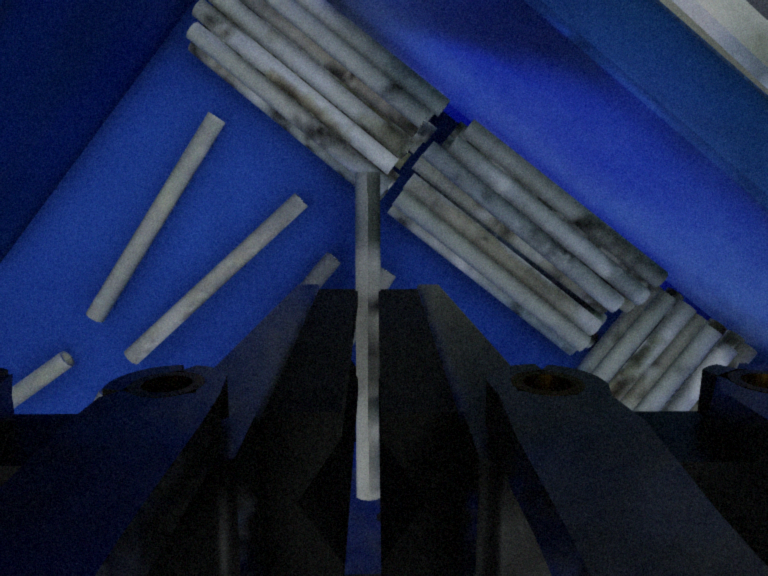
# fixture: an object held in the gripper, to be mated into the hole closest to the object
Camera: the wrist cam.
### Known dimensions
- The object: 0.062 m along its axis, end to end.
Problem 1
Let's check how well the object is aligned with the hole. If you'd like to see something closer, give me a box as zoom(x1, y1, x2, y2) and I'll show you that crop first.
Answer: zoom(250, 300, 500, 550)
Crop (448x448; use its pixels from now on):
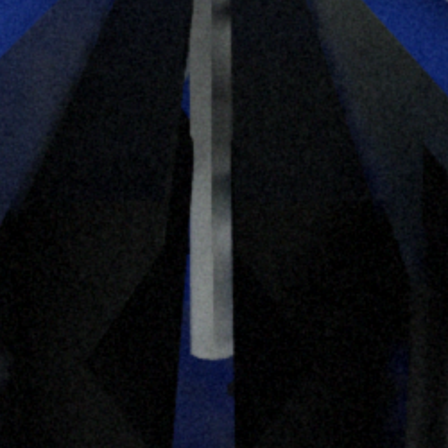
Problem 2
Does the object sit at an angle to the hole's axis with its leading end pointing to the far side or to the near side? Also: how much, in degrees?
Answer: near side, 4°
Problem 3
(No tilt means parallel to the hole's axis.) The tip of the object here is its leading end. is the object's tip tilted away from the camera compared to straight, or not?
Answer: no
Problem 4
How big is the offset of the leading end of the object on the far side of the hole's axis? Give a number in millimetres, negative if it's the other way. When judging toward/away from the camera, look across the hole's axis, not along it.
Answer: -4.5
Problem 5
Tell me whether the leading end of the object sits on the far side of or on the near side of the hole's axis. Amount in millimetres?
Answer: near side, 4.5 mm
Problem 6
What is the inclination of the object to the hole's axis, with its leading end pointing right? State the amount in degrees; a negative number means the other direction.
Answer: -1
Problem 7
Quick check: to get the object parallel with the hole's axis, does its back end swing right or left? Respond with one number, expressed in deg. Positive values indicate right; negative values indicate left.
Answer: -1
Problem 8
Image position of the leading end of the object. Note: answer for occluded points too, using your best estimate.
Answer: (213, 351)
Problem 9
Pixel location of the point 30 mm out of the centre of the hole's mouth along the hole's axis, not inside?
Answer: (250, 125)
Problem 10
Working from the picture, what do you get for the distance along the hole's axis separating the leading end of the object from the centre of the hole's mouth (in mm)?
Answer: 6.4 mm
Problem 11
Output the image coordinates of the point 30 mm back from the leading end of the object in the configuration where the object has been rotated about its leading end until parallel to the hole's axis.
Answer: (203, 76)
